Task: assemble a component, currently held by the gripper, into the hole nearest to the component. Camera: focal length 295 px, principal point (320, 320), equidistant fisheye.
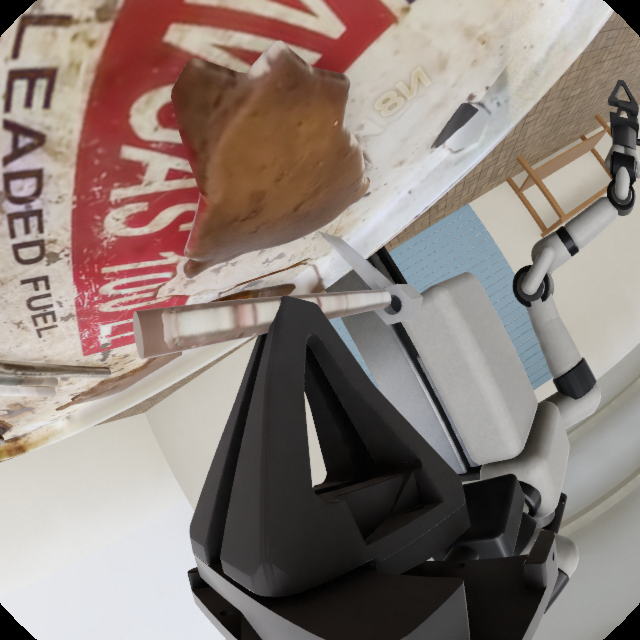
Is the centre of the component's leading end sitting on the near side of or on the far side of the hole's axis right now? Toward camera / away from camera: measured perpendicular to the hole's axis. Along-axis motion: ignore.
far side
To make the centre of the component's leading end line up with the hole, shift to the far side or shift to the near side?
near side
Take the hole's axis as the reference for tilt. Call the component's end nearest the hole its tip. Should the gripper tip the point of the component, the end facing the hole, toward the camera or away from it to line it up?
Away from it
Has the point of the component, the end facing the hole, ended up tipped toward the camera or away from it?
Toward the camera
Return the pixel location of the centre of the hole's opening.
(392, 304)
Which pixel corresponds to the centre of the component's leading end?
(384, 298)
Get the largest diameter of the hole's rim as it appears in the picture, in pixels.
20
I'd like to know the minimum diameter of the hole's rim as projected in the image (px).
19
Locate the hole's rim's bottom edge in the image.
(393, 315)
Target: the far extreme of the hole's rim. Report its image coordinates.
(382, 306)
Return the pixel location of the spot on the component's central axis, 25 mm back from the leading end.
(352, 302)
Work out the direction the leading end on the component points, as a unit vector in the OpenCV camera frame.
[0.69, -0.13, 0.71]
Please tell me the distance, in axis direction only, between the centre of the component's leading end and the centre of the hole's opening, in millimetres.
5
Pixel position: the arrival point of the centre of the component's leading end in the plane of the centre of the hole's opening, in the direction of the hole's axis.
(387, 298)
